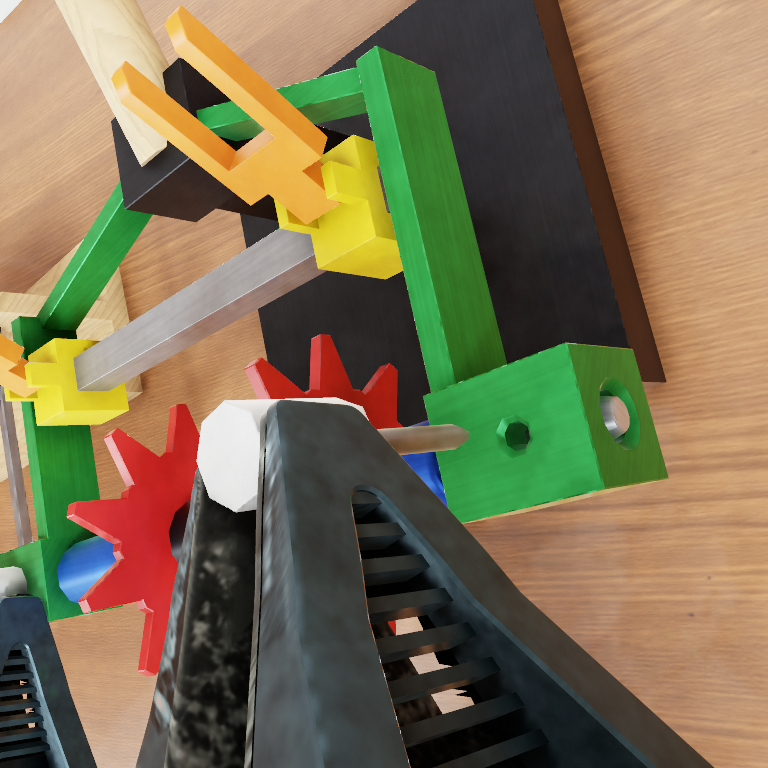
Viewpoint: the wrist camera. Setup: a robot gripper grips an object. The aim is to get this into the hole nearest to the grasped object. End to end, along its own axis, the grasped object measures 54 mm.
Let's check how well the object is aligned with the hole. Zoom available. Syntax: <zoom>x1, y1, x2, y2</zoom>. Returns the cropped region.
<zoom>350, 290, 590, 530</zoom>
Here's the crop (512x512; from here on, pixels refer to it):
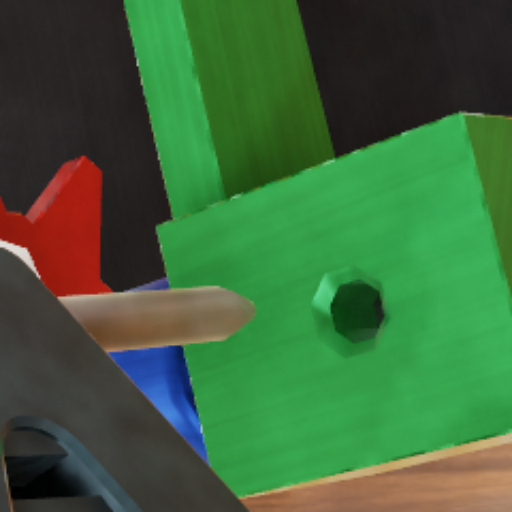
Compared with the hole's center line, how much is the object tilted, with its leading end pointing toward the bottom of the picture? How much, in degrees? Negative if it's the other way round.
-1
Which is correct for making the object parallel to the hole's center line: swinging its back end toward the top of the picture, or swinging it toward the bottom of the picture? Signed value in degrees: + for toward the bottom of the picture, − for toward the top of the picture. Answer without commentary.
-1
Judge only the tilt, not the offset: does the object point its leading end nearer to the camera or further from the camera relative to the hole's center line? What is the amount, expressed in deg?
0°
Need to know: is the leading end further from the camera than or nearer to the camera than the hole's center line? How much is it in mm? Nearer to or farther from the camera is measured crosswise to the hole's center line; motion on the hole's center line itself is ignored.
0.1 mm nearer
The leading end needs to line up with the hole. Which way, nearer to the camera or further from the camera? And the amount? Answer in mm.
0.1 mm further
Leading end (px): [249, 310]
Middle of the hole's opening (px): [349, 311]
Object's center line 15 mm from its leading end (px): [136, 320]
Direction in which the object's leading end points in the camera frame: [0.67, -0.01, 0.75]
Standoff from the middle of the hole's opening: 15.5 mm
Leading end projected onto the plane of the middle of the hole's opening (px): [350, 304]
